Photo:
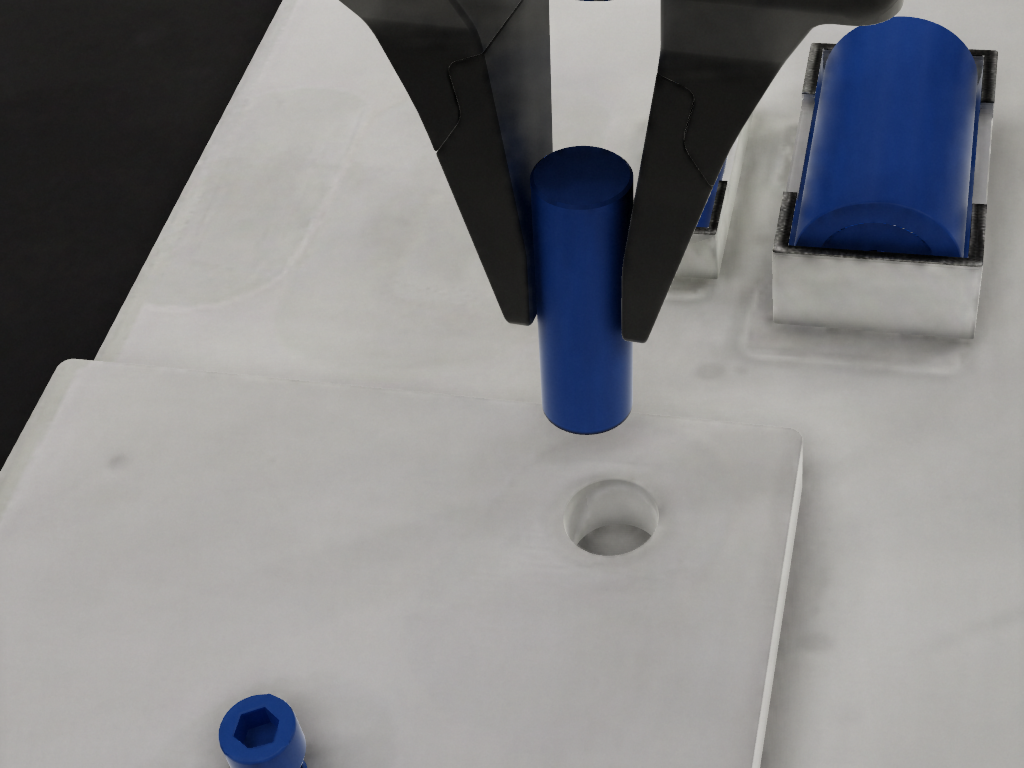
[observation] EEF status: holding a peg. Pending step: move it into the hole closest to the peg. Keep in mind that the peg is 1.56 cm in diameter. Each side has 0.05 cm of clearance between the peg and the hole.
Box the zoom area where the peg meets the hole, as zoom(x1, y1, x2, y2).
zoom(370, 150, 860, 640)
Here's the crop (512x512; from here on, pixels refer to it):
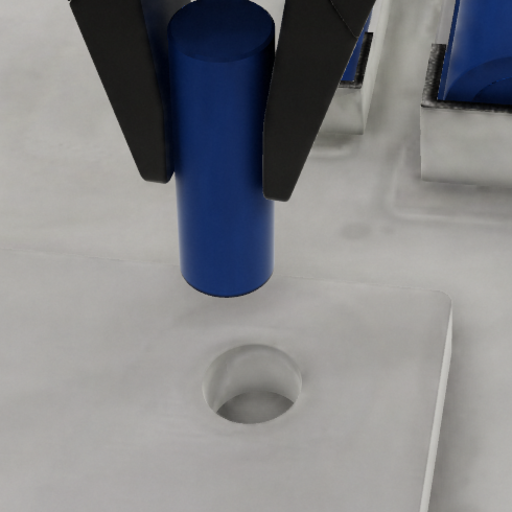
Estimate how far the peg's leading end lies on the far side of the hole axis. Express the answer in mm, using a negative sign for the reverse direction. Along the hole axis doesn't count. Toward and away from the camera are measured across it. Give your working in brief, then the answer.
Bottom at (227, 265), hole at (251, 382)
Gap along the axis ≈ 21.2 mm
Pushed straight in, it lands at (238, 345)
Its miss has a component of 38.8 px away from the camera
Scale that way ≈ 4.62 px/mm
Offset = 38.8 / 4.62 = 8.4 mm
So: 8.4
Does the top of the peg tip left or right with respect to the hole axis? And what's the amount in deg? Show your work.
Bottom at (227, 265)
30 mm back along its center line: (223, 126)
If it were straight, that would be at (209, 135)
The difference has a component of 15.4 px right
At about 6.61 px/mm, that's 15.4 / 6.61 = 2.3 mm
Its top leans asin(2.3 / 30) = 4° that way, so its bottom points left
So: Right, 4°
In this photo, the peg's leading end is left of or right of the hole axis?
Left
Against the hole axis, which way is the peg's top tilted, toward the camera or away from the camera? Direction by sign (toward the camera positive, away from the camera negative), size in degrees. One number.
-3
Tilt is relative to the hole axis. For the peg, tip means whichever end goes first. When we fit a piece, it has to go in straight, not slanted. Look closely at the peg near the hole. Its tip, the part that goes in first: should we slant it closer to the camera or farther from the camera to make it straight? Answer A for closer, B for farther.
B
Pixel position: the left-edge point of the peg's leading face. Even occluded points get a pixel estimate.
(179, 269)
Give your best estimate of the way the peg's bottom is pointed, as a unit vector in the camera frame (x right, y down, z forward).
[0.05, 0.71, 0.70]
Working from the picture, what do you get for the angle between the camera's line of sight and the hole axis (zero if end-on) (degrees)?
37°
